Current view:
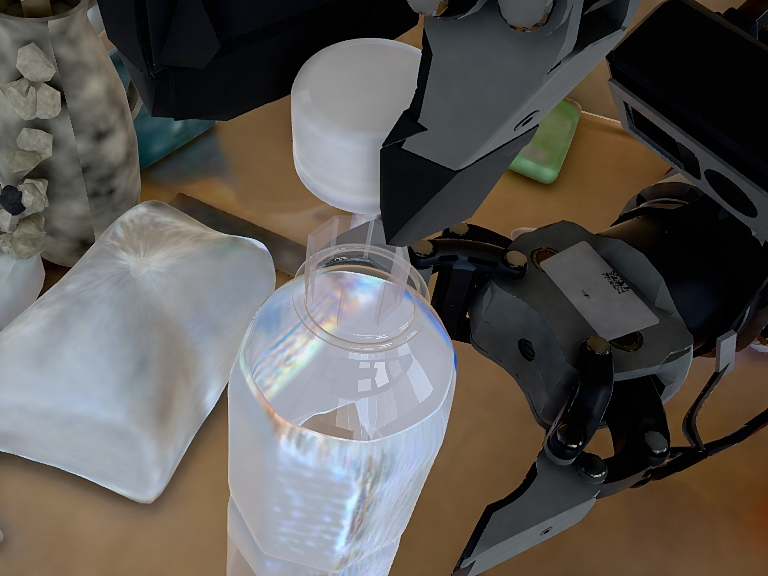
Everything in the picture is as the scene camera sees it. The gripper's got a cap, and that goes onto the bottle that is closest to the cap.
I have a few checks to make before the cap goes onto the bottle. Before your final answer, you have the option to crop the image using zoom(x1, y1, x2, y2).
zoom(100, 0, 500, 400)
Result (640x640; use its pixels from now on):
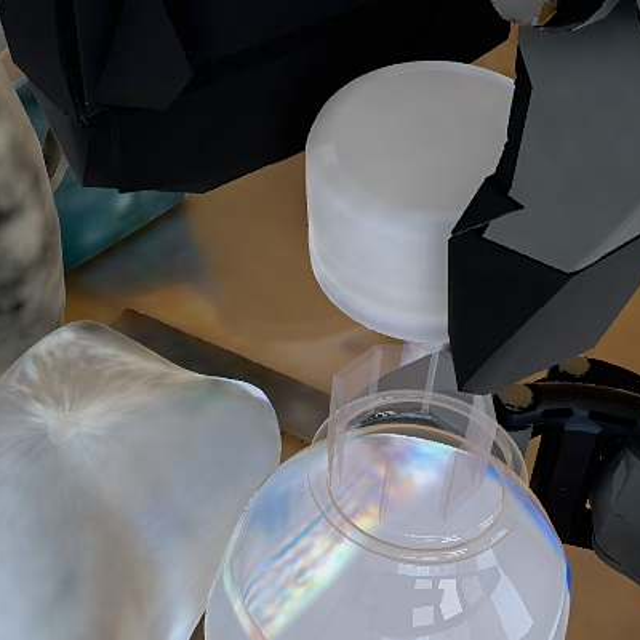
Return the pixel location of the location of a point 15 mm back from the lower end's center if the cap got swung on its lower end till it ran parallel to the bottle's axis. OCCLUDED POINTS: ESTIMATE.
[451, 144]
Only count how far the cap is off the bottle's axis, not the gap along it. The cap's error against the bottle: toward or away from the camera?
Toward
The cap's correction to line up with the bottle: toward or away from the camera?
Away
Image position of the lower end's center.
[433, 249]
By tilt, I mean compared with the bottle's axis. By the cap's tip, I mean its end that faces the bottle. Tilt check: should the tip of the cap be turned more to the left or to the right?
left
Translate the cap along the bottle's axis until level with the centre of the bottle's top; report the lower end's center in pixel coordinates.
[405, 420]
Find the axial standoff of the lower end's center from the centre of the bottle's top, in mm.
30.5 mm
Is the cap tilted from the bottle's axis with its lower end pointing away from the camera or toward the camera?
Away
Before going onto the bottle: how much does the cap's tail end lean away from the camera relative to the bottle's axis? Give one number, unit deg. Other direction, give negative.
-8
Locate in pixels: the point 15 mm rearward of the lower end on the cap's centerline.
[436, 154]
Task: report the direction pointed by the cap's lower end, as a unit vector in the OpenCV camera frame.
[-0.04, 0.56, 0.83]
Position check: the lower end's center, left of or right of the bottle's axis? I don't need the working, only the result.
Left
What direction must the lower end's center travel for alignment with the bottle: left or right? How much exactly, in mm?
Right, 0.8 mm
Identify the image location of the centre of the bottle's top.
[414, 400]
